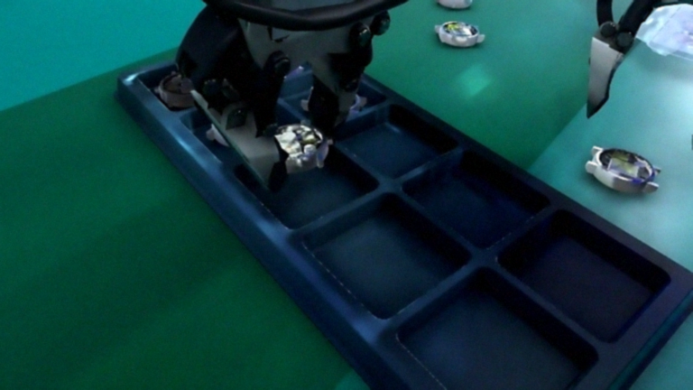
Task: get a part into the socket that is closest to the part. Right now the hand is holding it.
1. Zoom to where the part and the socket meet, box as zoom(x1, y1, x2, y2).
zoom(130, 40, 450, 360)
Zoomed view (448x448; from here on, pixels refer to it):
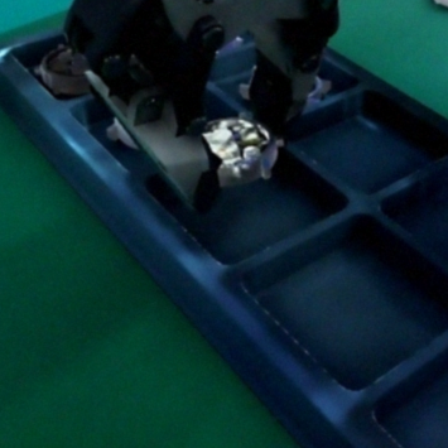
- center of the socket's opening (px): x=245, y=192
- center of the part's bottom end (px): x=231, y=161
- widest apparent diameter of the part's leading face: 89 px
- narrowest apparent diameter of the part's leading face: 50 px
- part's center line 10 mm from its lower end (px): x=228, y=140
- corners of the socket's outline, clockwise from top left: x=137, y=181, x=262, y=131, x=354, y=203, x=225, y=269
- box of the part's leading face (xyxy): [187, 136, 276, 188]
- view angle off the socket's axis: 50.6 deg
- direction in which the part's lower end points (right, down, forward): [0.05, 0.77, 0.64]
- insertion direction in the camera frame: [-0.06, 0.75, 0.66]
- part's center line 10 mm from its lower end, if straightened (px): x=231, y=141
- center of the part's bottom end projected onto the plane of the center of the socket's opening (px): x=232, y=178

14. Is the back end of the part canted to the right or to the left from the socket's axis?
left

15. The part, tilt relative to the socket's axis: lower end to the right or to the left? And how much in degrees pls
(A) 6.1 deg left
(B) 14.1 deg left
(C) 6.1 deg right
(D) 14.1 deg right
C

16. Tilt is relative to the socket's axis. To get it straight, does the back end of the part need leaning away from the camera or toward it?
Toward the camera

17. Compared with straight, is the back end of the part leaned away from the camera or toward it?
Away from the camera

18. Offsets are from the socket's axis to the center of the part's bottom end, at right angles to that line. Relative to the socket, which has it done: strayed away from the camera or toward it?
away
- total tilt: 6.4 deg
